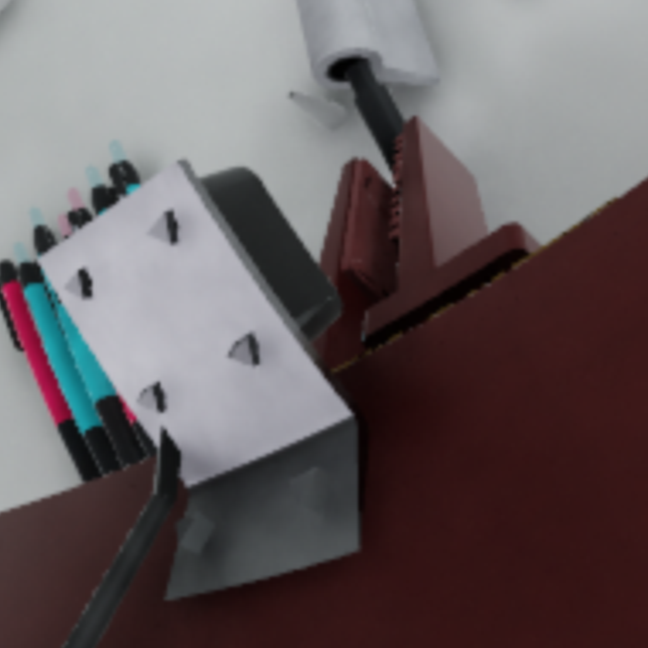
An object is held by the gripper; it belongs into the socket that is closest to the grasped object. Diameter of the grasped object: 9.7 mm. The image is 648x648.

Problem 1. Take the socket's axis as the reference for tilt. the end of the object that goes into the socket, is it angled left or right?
left
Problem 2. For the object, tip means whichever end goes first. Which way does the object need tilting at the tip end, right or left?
Right
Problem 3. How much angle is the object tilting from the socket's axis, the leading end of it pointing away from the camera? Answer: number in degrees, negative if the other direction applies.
1
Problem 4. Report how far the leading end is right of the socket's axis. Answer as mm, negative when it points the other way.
2.2
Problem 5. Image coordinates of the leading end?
(357, 70)
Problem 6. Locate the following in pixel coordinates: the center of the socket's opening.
(348, 69)
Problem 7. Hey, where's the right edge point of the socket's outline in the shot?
(367, 64)
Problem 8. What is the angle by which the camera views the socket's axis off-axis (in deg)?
57
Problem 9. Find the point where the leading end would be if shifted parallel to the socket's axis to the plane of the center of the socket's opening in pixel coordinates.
(356, 66)
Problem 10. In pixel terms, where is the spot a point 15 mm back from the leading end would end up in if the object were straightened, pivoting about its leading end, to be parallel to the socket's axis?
(371, 119)
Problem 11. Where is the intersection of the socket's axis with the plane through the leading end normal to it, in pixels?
(349, 73)
